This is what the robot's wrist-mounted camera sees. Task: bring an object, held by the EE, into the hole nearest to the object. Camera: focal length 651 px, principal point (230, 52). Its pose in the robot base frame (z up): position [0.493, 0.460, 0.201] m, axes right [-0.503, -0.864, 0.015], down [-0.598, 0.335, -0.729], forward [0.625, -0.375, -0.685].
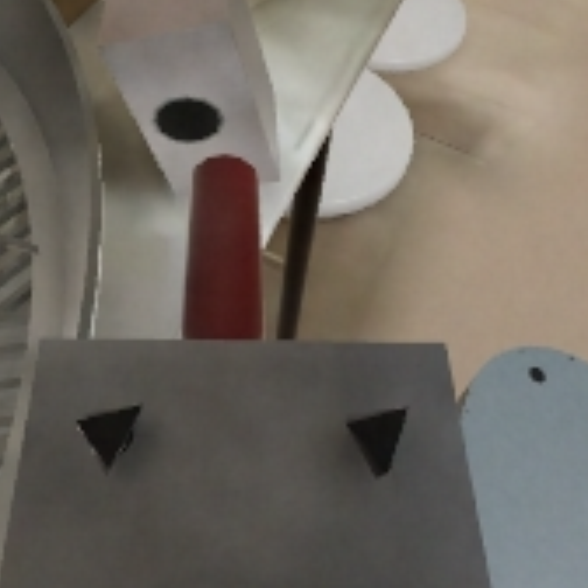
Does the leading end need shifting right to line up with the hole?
No
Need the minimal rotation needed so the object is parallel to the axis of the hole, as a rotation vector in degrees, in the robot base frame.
[-2, -4, 0]
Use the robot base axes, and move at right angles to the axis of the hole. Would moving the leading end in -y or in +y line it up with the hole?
+y
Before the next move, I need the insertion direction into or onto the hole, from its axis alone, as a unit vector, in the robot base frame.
[0.87, -0.50, 0.00]
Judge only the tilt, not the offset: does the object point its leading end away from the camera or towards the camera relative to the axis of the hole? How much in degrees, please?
5 degrees away
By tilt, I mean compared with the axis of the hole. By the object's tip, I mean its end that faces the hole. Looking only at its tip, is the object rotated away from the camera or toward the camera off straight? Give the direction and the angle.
Away from the camera, 5°
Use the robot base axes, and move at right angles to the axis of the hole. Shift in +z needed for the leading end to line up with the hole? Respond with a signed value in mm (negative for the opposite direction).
0
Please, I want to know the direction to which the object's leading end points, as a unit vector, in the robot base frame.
[0.86, -0.50, -0.08]
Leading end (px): (224, 168)
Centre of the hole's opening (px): (188, 120)
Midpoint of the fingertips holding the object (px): (220, 555)
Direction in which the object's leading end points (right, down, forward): [0.00, -0.62, 0.78]
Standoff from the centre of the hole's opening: 19 mm
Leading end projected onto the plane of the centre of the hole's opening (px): (224, 121)
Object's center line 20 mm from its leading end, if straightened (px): (224, 225)
